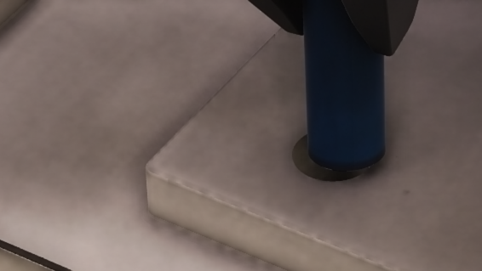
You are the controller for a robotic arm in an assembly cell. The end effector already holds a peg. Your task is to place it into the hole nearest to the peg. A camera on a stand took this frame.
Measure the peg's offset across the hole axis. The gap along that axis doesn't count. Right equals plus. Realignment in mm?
-3 mm
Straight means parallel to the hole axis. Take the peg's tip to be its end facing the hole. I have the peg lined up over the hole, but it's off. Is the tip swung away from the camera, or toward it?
Toward the camera.
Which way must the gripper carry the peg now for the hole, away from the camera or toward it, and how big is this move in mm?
Away from the camera, 2 mm.
